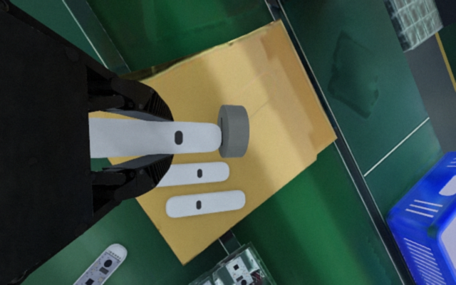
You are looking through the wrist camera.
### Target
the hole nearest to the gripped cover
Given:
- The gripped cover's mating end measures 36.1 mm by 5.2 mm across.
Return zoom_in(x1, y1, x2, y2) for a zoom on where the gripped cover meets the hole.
zoom_in(110, 70, 270, 230)
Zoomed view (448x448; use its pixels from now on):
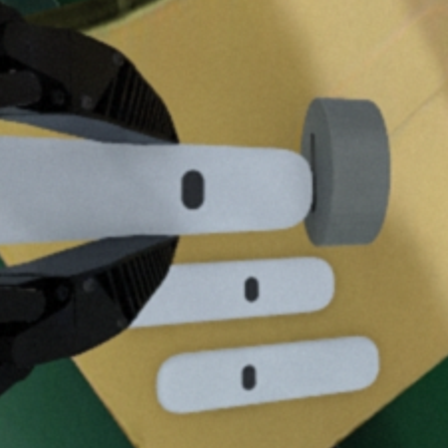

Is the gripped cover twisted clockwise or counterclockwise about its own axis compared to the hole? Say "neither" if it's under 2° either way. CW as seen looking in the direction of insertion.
clockwise

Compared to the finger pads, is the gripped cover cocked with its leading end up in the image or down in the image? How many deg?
0°

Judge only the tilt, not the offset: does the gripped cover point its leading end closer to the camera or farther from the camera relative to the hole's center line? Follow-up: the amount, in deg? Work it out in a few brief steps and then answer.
If it were straight, the gripped cover would be seen about 77° from end-on
It's seen about 62° from end-on
Its rear end leans 77 - 62 = 15° closer to the camera, so its leading end points farther from the camera
Answer: farther, 15°
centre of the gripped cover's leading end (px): (312,189)
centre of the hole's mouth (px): (313,172)
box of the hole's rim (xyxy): [310, 133, 315, 212]
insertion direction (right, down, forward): [0.97, -0.01, 0.26]
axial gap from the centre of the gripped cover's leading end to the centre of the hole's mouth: 1.4 mm
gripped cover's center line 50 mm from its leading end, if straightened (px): (208,189)
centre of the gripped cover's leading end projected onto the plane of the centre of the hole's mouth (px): (315,189)
